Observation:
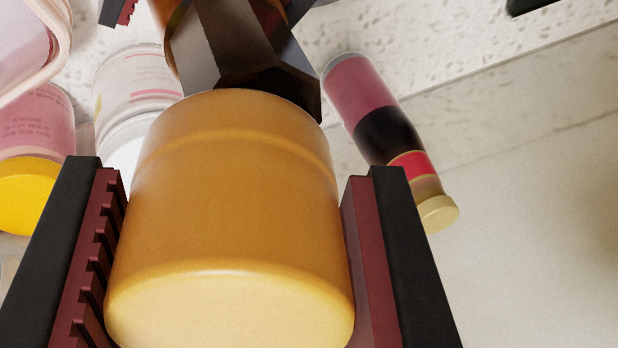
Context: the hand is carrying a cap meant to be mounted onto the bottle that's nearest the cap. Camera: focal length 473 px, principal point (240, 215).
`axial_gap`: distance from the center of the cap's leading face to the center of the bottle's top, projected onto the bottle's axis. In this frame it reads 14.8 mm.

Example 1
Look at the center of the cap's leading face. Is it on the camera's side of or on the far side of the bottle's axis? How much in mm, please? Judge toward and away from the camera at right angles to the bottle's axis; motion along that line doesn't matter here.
Camera's side, 6 mm
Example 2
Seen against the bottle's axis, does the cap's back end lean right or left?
Left
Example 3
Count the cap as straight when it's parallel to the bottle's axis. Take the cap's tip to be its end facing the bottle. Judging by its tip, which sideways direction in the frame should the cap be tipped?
Left
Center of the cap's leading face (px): (236, 164)
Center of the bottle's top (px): (259, 121)
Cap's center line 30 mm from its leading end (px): (229, 322)
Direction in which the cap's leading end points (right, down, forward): [0.02, -0.78, 0.62]
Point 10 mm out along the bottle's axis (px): (273, 155)
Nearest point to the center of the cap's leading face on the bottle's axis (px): (280, 173)
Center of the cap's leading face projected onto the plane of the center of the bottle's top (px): (218, 111)
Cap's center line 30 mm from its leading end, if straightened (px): (286, 316)
